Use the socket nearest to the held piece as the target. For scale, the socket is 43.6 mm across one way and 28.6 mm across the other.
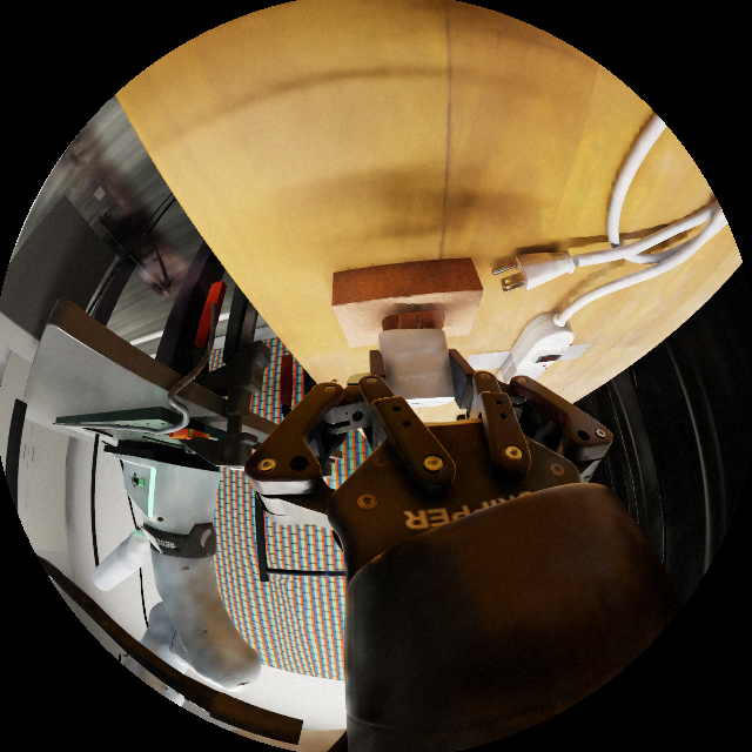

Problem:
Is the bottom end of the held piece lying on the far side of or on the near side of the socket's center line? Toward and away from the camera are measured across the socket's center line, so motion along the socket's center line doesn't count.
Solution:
Near side
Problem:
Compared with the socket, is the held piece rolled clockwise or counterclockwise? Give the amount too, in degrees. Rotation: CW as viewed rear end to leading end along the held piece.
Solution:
Clockwise, 9.2°
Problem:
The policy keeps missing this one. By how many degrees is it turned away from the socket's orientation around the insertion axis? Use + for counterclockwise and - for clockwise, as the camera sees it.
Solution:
-9.2°
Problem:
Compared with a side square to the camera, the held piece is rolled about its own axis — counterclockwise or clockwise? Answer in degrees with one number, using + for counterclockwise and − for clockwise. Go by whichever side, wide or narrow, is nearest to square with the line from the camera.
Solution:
-12.1
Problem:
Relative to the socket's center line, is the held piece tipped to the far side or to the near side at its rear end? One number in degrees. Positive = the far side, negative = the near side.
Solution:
6.8
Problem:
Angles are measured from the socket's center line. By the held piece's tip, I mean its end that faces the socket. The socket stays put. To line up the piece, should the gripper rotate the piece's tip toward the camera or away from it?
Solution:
Rotate the tip 6.8° away from the camera.
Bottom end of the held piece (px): [408, 316]
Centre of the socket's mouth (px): [413, 324]
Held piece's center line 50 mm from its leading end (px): [416, 390]
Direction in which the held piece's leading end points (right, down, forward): [-0.06, -0.96, 0.28]
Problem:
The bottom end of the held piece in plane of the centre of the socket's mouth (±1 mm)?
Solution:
Yes
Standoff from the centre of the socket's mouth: 0.2 mm
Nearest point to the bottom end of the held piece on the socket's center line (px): [413, 324]
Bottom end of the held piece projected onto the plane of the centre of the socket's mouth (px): [408, 315]
